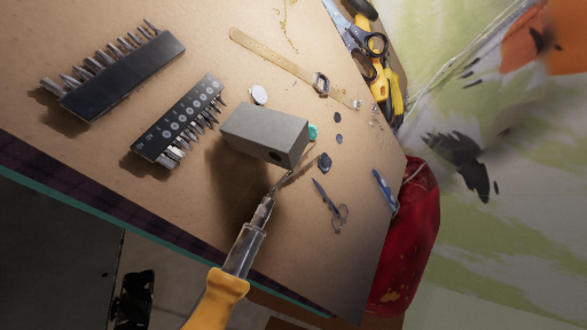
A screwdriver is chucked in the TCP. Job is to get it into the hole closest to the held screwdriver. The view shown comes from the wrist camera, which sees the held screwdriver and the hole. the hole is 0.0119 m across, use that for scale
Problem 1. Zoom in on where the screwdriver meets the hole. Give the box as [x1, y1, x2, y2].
[220, 120, 340, 240]
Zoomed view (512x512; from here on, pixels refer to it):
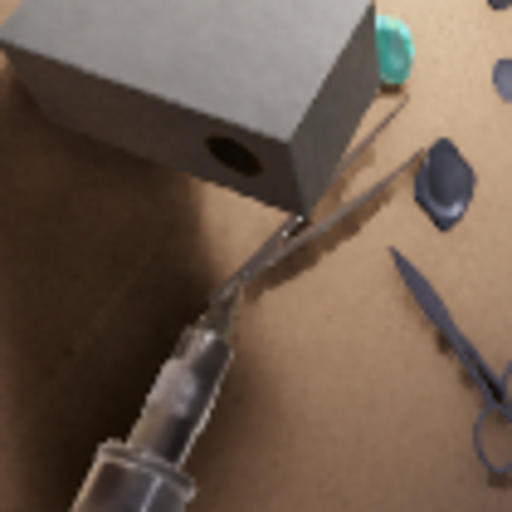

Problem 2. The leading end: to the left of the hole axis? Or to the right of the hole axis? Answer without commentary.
Right

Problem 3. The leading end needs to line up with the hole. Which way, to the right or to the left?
Left

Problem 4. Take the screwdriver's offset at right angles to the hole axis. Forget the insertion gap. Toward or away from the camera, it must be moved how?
Toward the camera

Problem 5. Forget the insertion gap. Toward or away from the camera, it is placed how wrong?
Too far away from the camera

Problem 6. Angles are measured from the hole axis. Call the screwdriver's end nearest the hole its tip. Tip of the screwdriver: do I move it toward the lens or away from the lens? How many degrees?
Toward the lens, 6°

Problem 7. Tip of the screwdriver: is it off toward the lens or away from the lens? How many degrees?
Away from the lens, 6°
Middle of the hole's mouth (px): (233, 156)
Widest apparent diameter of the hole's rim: 64 px
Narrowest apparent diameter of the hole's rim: 26 px
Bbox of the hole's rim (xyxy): [205, 135, 261, 175]
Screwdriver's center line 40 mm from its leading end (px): (145, 472)
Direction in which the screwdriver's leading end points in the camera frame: [0.37, -0.79, 0.50]
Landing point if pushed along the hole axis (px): (275, 216)
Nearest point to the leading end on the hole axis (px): (193, 220)
